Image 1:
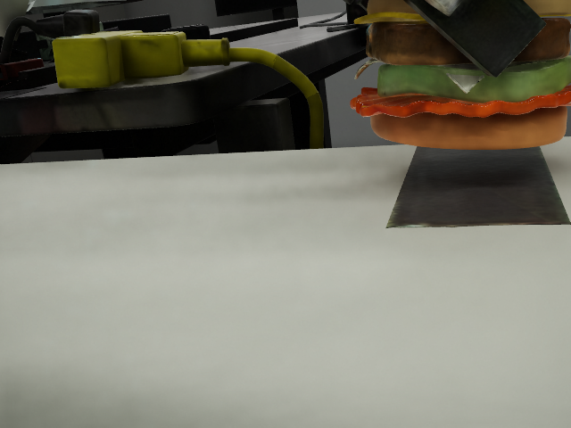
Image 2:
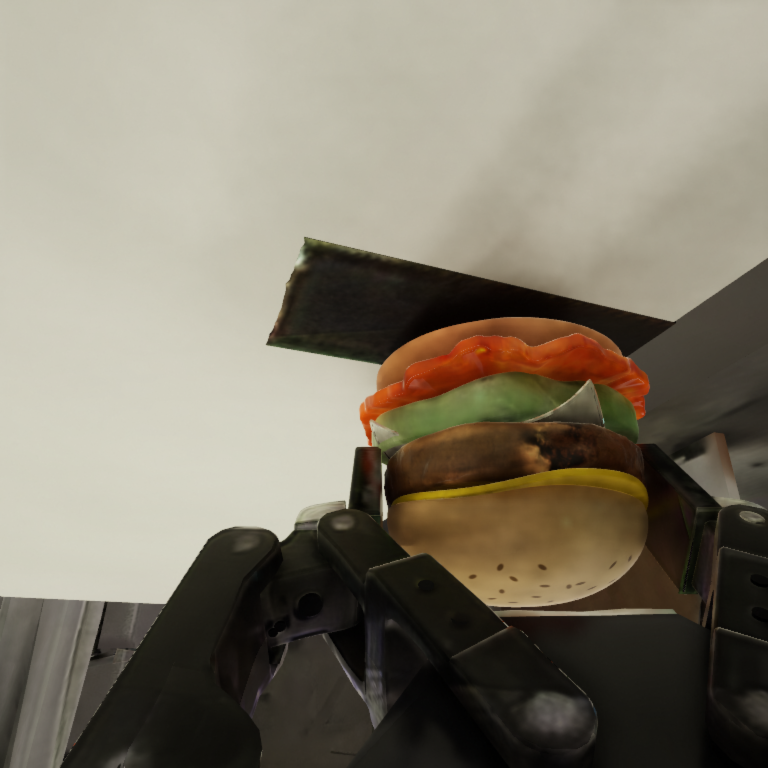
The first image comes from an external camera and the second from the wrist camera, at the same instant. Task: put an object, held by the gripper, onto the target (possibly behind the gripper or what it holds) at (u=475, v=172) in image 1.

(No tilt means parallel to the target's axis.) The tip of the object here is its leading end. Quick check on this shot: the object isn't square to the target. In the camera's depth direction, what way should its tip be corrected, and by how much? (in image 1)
Away from the camera, 2°

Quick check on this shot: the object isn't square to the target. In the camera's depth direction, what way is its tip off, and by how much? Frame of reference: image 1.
Toward the camera, 2°

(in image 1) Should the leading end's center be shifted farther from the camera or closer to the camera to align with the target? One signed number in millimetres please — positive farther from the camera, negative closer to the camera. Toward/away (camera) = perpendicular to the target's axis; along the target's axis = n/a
-5

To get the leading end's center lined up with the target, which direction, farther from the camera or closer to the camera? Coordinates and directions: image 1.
closer

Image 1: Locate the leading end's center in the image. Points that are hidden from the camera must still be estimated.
[464, 132]

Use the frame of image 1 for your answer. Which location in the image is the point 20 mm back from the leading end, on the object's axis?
[467, 77]

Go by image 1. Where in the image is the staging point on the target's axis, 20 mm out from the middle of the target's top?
[473, 119]

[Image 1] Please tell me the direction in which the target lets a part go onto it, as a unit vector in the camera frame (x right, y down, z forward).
[0.12, 0.94, 0.30]

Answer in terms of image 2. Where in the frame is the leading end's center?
[492, 372]

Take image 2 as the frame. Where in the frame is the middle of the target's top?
[467, 334]

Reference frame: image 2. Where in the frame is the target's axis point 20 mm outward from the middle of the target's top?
[473, 392]

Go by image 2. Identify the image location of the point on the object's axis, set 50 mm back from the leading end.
[511, 547]

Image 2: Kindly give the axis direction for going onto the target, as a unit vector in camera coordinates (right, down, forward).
[-0.02, -0.87, 0.48]

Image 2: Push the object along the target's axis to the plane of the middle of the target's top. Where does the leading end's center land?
[487, 331]

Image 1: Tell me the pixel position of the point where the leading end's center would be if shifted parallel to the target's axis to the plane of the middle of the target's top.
[465, 169]

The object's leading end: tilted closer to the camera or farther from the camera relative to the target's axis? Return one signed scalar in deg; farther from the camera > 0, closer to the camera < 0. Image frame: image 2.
-5

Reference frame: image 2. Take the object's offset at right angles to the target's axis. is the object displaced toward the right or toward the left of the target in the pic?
toward the right

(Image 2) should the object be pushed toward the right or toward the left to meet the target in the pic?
toward the left
